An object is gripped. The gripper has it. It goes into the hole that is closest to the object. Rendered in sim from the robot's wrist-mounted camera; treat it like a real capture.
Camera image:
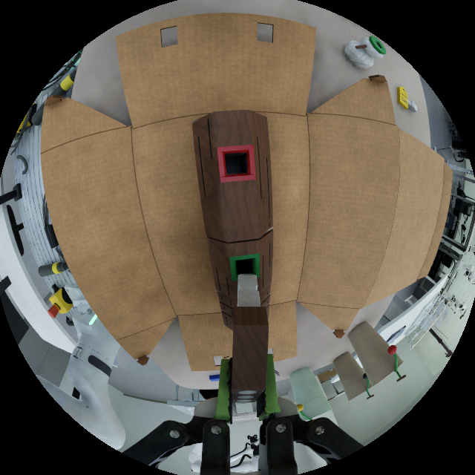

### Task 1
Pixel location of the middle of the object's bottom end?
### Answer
[246, 278]

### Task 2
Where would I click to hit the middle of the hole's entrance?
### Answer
[245, 267]

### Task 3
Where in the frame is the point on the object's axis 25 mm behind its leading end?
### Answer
[248, 305]

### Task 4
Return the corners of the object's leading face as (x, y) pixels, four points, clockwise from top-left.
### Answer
[239, 272], [254, 273], [253, 284], [239, 284]

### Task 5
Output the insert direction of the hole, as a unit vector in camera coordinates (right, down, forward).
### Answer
[-0.12, -0.39, 0.91]

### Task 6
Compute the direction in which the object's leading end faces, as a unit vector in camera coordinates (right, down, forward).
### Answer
[0.01, -0.41, 0.91]

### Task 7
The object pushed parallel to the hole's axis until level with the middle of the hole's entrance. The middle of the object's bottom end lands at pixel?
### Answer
[244, 272]

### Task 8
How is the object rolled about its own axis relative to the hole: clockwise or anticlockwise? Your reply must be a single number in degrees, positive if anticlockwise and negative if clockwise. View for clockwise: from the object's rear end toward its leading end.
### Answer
-6

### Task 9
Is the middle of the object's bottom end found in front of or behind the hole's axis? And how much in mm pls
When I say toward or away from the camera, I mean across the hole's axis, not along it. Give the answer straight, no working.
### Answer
behind, 4.0 mm

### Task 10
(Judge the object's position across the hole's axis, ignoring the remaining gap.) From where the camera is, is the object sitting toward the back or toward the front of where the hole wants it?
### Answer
back
